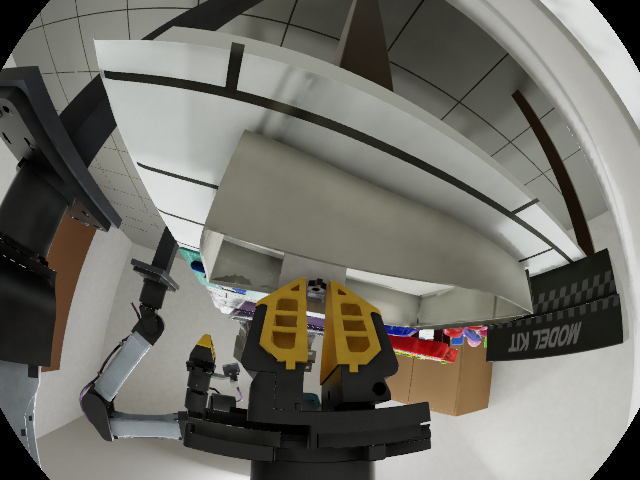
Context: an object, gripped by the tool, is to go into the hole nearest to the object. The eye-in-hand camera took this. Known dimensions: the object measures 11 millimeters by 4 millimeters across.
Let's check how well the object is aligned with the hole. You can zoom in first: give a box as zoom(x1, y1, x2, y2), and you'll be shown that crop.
zoom(250, 240, 350, 340)
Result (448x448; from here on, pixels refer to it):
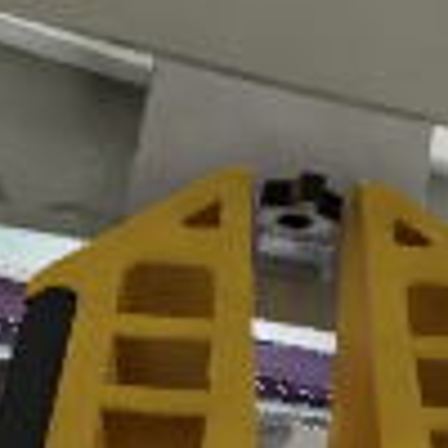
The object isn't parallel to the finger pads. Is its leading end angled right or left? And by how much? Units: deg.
Left, 4°
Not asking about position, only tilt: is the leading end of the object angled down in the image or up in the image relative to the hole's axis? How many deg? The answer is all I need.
Down, 1°
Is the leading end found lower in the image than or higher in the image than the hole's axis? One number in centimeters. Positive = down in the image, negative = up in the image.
-0.3
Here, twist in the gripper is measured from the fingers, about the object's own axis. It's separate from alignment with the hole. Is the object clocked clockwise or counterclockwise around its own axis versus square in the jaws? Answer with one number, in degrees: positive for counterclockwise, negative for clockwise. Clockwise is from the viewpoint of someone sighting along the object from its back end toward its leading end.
-7
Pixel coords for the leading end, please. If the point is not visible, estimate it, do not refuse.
(283, 226)
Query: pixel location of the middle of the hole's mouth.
(296, 257)
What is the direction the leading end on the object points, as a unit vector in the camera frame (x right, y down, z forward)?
[-0.18, 0.40, 0.90]
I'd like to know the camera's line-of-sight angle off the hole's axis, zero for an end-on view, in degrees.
13°
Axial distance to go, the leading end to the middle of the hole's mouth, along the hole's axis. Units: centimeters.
Unclear when looking along the axis: roughly 0 to 1.3 cm. A look from the side would settle it.
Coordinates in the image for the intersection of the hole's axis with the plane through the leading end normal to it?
(306, 247)
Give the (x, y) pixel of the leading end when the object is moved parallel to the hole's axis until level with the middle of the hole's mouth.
(275, 237)
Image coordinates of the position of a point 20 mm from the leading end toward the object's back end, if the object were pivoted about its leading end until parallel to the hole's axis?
(306, 195)
